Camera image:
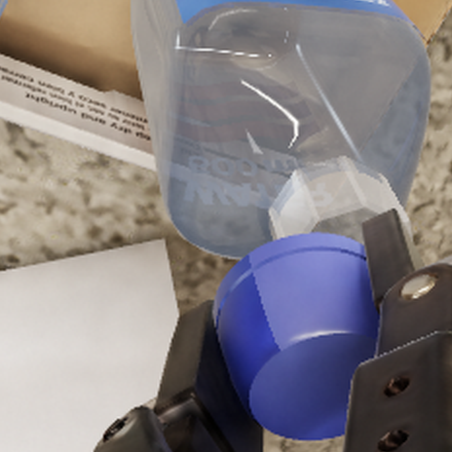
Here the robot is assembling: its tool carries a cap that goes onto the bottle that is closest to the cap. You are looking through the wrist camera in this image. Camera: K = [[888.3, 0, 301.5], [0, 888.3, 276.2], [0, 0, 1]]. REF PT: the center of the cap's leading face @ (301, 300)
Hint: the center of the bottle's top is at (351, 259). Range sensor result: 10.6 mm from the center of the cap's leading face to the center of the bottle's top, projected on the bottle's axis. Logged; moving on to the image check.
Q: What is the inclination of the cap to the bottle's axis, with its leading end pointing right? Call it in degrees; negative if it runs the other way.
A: 2
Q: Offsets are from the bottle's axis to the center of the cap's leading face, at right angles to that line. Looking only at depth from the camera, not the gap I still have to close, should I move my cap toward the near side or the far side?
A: Toward the far side.
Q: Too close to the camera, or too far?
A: Too close.
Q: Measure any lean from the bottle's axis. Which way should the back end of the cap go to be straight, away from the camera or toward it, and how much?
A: Toward the camera, 4 degrees.
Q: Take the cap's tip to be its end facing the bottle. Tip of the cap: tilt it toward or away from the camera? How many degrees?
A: Away, 4°
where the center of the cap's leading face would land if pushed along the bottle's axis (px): (289, 266)
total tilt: 5°
